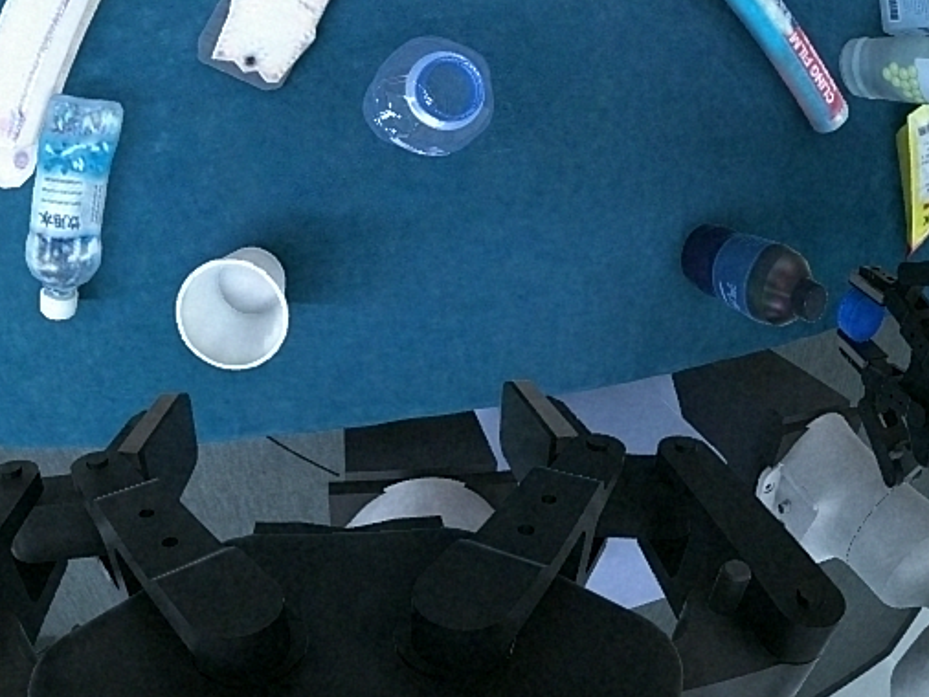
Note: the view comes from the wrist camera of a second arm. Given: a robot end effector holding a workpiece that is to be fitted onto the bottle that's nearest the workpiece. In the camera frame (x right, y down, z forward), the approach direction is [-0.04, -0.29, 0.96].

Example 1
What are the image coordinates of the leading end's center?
(856, 308)

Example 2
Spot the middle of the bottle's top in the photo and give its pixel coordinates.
(816, 303)

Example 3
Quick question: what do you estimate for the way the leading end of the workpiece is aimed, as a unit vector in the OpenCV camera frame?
[0.17, -0.42, 0.89]

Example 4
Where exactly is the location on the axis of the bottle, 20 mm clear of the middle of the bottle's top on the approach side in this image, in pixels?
(836, 313)

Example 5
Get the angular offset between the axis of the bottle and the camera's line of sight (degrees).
52 degrees

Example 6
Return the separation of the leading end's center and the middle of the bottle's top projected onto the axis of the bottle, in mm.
38.9 mm

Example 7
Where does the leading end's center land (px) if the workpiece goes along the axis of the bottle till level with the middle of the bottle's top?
(817, 290)

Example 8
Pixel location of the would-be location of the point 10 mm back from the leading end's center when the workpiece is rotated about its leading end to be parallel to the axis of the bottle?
(867, 313)

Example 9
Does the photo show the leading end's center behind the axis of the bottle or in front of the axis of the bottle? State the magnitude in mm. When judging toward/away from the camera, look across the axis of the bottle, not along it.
Can't tell exactly from this view: probably between 9.0 mm in front and 1.0 mm behind. A closer look or another angle would help.

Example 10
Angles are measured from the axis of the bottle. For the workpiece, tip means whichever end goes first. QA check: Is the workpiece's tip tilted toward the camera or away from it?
The tip is tilted 9° away from the camera.

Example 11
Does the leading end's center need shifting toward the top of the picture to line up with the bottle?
no

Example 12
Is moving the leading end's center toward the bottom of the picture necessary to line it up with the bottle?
yes
